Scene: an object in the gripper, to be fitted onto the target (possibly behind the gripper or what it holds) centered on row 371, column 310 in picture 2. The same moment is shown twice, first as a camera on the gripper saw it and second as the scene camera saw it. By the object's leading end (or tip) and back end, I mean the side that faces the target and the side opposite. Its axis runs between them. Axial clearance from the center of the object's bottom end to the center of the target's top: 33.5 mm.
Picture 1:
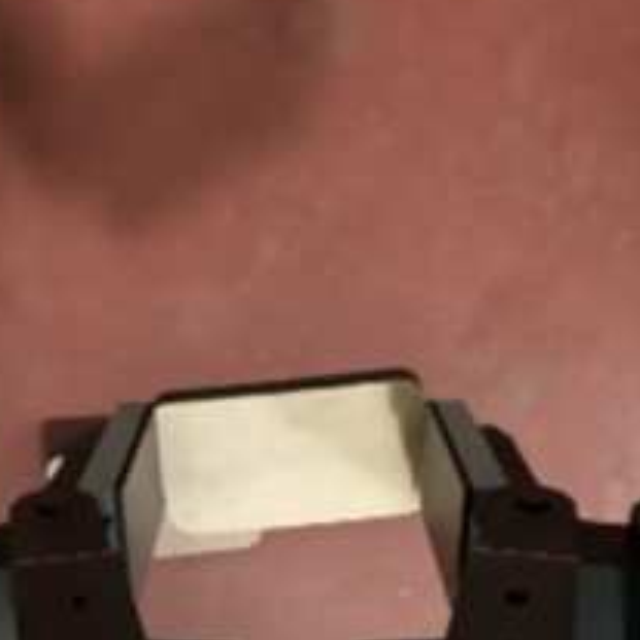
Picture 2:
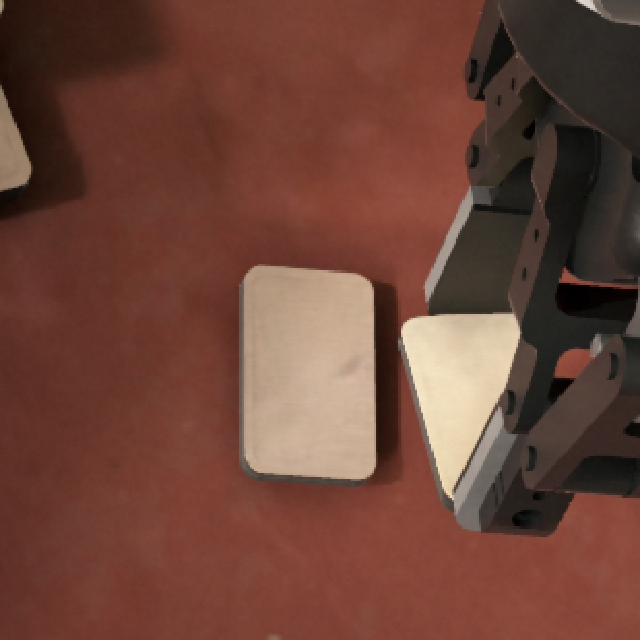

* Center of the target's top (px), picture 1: [158, 504]
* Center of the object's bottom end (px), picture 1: [291, 447]
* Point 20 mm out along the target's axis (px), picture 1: [172, 554]
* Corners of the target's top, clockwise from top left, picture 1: [44, 456], [263, 437], [262, 545], [57, 567]
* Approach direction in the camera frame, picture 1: [-0.28, -0.25, 0.93]
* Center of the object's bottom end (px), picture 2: [486, 416]
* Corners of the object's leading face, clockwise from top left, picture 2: [394, 332], [526, 319], [579, 501], [444, 517]
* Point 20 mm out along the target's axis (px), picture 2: [331, 336]
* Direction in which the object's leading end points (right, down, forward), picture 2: [-0.14, 0.62, 0.77]
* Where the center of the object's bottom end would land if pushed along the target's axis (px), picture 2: [445, 472]
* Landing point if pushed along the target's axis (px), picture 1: [249, 376]
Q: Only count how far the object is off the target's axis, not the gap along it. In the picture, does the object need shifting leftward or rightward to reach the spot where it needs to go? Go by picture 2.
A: It needs shifting leftward.
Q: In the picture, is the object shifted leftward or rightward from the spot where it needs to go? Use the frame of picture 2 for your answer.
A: It's shifted rightward.
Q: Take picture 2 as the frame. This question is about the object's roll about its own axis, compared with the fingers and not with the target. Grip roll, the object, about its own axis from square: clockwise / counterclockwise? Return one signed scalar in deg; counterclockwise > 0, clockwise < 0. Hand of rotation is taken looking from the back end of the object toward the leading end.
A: 6
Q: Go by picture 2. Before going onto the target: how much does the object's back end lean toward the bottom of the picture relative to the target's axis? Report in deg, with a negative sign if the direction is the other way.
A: -15
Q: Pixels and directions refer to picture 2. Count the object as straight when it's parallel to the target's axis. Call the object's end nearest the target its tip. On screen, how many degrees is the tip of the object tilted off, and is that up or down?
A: 15°, down
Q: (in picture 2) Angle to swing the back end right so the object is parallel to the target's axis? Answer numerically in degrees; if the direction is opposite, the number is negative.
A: 7
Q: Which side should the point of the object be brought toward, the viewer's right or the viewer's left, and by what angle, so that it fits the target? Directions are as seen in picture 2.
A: The viewer's left, 7°
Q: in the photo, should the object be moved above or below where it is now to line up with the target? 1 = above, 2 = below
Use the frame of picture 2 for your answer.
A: 1
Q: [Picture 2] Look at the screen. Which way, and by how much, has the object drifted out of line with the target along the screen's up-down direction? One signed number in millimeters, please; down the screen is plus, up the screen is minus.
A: +20 mm
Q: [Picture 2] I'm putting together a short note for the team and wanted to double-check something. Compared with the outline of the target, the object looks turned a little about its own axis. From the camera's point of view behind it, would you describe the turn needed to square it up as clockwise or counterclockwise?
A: Clockwise
